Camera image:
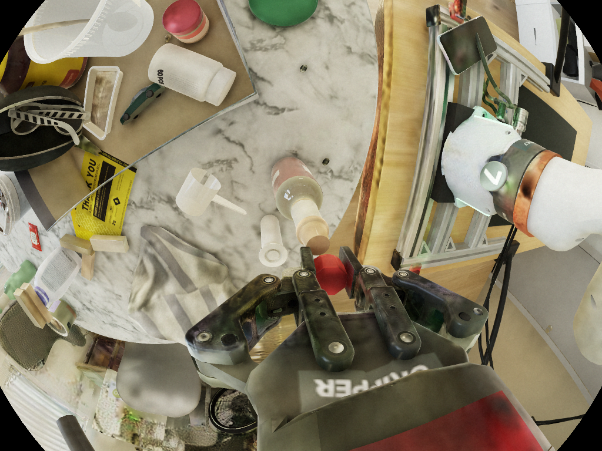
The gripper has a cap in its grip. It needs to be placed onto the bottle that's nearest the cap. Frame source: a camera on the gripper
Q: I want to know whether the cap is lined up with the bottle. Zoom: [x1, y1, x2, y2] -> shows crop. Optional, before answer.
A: [270, 210, 370, 310]
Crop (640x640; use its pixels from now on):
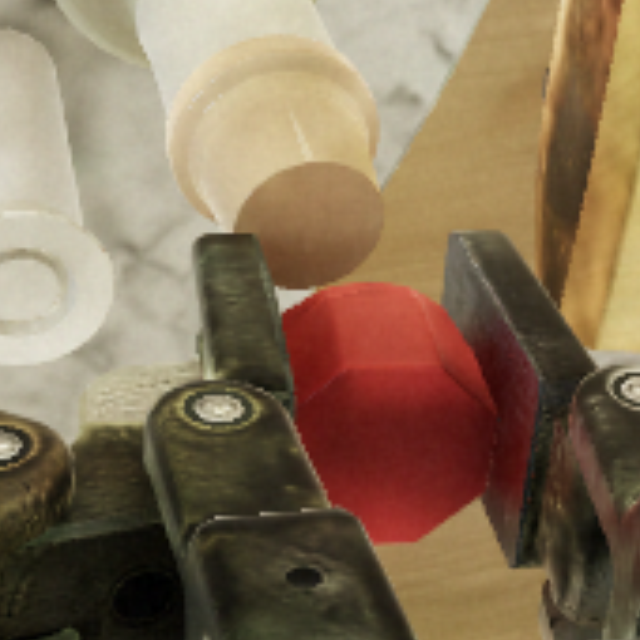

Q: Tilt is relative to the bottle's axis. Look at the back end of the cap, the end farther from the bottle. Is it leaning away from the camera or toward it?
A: Toward it

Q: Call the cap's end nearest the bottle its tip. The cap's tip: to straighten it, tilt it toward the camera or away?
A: Toward, by 6°.

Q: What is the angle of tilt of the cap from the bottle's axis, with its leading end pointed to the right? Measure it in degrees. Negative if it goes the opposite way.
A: 3

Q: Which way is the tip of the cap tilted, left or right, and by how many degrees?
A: Right, 3 degrees

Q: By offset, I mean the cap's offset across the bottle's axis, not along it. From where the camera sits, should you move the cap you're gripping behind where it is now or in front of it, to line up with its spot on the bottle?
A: In front

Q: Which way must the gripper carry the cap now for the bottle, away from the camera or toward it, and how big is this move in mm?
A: Toward the camera, 8 mm.

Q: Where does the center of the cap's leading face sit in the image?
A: (358, 374)

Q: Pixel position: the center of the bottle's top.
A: (309, 228)

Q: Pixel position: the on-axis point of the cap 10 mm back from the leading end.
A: (374, 431)

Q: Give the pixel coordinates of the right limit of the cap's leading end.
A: (464, 336)

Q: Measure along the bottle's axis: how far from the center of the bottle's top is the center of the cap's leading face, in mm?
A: 17 mm

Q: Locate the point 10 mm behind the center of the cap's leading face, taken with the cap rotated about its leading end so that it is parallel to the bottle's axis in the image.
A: (382, 436)

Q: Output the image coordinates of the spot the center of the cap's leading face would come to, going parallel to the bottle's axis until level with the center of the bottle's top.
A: (322, 284)
